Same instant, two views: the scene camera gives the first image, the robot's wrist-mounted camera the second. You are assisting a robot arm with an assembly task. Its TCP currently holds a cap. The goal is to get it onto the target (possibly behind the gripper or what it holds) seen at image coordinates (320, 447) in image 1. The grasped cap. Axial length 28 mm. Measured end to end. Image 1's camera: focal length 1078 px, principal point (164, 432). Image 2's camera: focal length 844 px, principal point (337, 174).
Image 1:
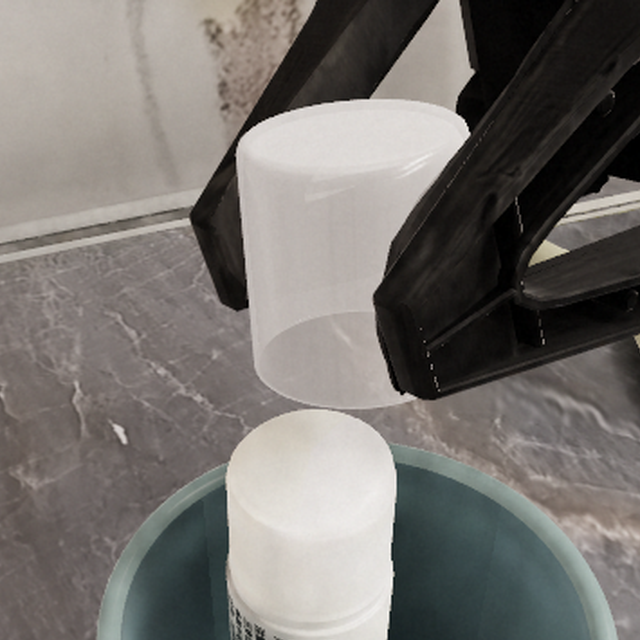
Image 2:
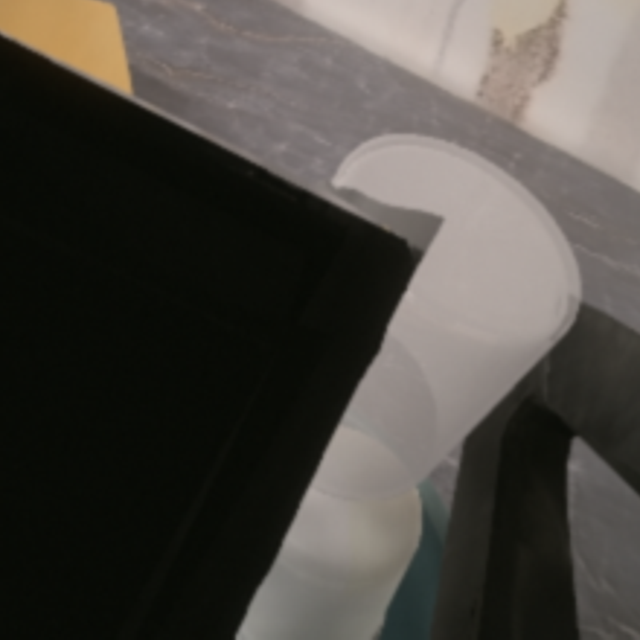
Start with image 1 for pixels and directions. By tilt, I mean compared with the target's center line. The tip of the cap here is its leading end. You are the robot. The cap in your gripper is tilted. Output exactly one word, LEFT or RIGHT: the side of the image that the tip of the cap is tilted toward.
RIGHT
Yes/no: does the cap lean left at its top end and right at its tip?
yes
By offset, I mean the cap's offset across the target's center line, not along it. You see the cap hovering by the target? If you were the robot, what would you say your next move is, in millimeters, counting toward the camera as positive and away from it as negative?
-1.6 mm
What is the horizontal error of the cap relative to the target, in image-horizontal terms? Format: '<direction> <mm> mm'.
right 4.5 mm
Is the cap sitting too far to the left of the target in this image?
No
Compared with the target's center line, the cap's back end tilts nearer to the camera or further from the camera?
Further
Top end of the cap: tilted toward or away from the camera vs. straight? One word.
away
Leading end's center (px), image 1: (358, 355)
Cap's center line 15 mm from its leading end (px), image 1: (354, 240)
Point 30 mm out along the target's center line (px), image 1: (322, 264)
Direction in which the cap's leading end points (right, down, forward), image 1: [0.13, 0.84, 0.52]
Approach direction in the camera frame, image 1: [0.09, 0.71, 0.69]
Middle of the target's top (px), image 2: (340, 485)
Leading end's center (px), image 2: (340, 390)
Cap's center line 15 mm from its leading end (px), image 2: (402, 309)
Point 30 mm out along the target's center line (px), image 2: (412, 307)
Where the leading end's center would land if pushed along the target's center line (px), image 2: (304, 489)
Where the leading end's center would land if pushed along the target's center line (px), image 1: (354, 456)
